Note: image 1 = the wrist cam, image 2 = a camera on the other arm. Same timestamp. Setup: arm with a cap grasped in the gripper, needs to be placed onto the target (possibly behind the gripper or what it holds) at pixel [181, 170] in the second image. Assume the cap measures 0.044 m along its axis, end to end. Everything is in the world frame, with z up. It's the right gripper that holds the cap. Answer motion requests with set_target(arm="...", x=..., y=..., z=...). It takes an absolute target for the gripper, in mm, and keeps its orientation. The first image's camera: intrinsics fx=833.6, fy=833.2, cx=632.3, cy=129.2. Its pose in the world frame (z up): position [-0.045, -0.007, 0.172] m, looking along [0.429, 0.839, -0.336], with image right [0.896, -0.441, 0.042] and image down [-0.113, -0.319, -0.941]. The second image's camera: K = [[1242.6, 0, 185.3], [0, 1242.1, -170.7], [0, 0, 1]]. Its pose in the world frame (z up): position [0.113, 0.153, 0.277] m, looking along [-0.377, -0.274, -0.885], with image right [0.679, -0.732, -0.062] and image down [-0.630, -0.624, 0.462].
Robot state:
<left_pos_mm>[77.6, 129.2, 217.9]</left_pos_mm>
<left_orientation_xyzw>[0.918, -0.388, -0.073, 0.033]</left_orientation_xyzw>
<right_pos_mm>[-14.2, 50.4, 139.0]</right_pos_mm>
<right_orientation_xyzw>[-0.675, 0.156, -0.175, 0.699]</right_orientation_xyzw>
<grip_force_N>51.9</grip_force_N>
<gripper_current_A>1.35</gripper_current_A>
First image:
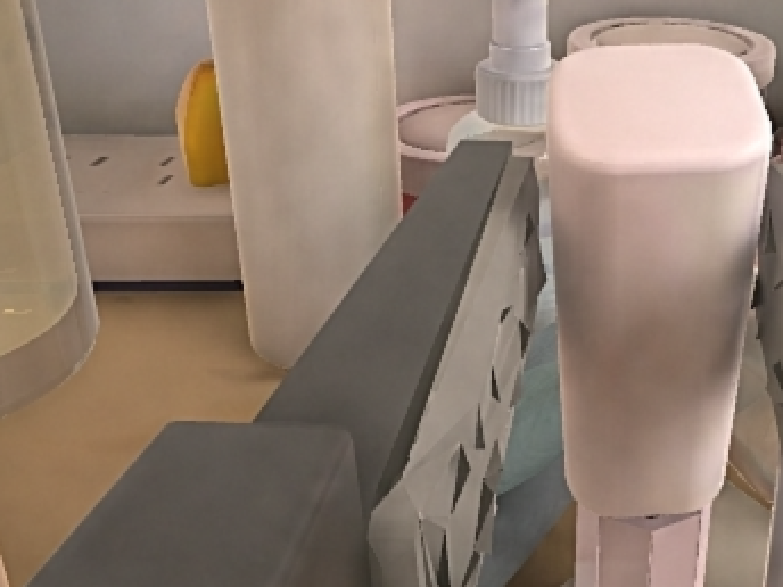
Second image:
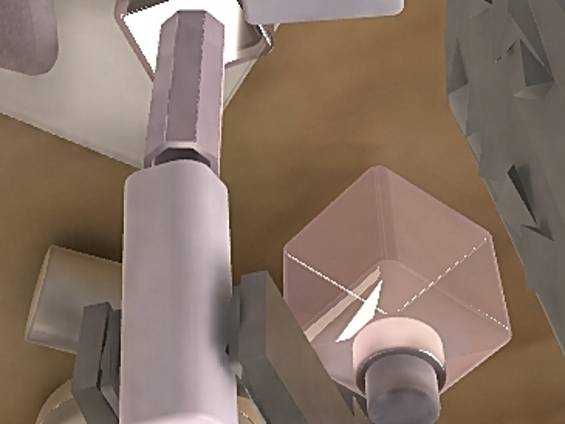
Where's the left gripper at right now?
[77.6, 129.2, 217.9]
